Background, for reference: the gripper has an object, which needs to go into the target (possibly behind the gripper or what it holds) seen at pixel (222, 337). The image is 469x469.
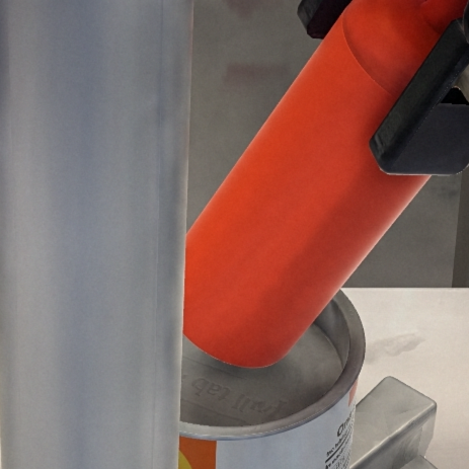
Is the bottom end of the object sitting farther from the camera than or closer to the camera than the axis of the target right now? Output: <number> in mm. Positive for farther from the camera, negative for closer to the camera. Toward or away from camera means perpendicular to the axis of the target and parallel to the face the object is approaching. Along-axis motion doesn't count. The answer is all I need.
-0.6

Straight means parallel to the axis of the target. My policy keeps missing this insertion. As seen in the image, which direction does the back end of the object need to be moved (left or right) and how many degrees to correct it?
Left, 27 degrees

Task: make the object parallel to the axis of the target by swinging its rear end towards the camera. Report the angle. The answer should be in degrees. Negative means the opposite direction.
-4

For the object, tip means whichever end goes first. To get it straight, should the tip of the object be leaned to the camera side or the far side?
Lean it 4° to the camera side.

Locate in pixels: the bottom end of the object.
(224, 311)

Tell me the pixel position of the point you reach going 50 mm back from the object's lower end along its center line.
(335, 164)

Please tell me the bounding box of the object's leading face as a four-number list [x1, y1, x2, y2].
[157, 253, 289, 370]

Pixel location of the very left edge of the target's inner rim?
(94, 334)

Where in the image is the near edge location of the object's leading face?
(220, 364)

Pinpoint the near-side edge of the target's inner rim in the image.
(220, 426)

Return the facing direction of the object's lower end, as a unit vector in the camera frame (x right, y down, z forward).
[-0.46, 0.63, 0.63]

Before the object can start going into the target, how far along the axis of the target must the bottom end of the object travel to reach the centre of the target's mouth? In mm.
8.5 mm

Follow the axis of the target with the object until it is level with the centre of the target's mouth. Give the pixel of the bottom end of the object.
(223, 339)

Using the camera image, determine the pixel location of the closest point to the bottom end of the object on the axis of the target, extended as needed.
(222, 309)

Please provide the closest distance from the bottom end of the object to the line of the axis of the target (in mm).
0.7 mm
